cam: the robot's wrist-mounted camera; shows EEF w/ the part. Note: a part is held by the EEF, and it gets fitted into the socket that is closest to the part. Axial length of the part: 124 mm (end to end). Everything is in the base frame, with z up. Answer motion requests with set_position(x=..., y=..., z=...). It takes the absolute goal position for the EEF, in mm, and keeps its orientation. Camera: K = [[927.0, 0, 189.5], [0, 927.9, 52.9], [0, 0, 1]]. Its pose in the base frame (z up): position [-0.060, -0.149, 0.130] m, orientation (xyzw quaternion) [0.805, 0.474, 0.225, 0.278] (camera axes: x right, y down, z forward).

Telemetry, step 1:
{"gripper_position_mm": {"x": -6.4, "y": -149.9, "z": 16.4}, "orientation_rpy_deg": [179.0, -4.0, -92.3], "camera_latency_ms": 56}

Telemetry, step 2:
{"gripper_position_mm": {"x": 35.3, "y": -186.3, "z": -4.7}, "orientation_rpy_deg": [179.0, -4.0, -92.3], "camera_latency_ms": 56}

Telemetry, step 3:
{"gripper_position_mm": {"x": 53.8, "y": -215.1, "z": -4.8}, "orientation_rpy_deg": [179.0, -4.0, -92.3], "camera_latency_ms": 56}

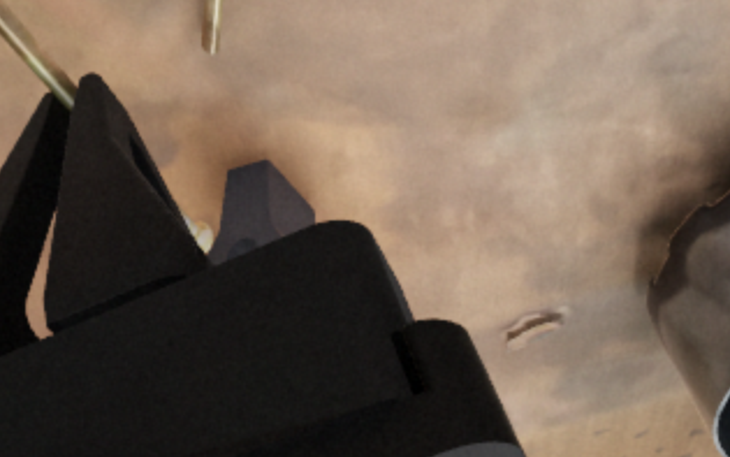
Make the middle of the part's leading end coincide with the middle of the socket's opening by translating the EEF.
set_position(x=63.7, y=-208.0, z=-3.5)
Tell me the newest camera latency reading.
56 ms
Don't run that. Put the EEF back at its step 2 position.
set_position(x=35.3, y=-186.3, z=-4.7)
